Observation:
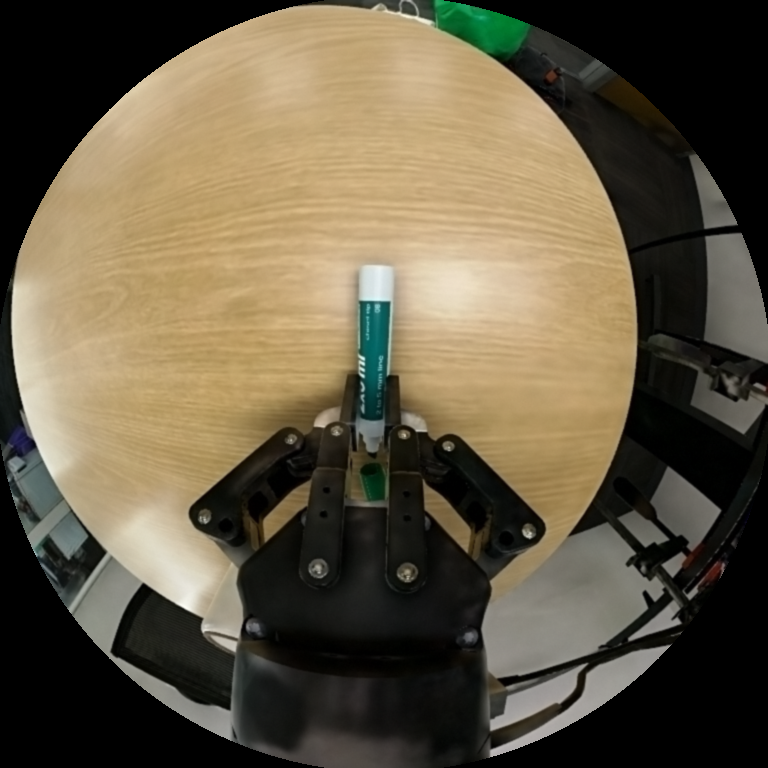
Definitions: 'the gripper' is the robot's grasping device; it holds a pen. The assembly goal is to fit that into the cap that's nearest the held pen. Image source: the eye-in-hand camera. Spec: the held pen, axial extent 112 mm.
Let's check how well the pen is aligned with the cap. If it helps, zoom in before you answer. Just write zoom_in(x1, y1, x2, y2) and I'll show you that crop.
zoom_in(330, 400, 430, 500)
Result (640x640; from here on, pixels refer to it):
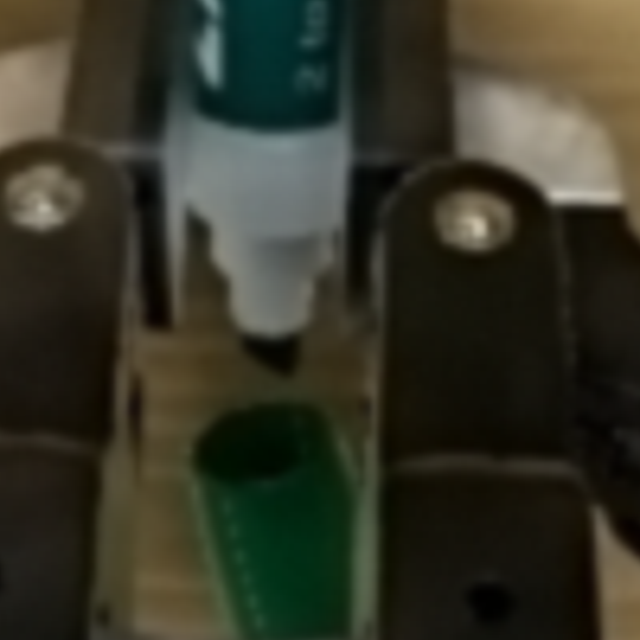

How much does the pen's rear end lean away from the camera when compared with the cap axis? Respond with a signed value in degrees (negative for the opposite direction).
-3

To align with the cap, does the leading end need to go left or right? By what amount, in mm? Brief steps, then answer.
Leading end at [279, 368], cap at [260, 441]
Gap along the axis ≈ 8.2 mm
Pushed straight in, it lands at [298, 433]
Its miss has a component of 39.1 px right
Scale that way ≈ 9.9 px/mm
Offset = 39.1 / 9.9 = 3.9 mm
Final answer: 3.9 mm left

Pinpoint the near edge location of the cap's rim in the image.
[271, 479]

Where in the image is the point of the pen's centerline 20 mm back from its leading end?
[283, 191]

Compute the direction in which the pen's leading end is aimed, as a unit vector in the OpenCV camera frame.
[-0.04, 0.95, 0.32]

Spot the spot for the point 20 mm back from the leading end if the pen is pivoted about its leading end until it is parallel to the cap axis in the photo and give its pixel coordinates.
[229, 195]

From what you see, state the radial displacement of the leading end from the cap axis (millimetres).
4.0
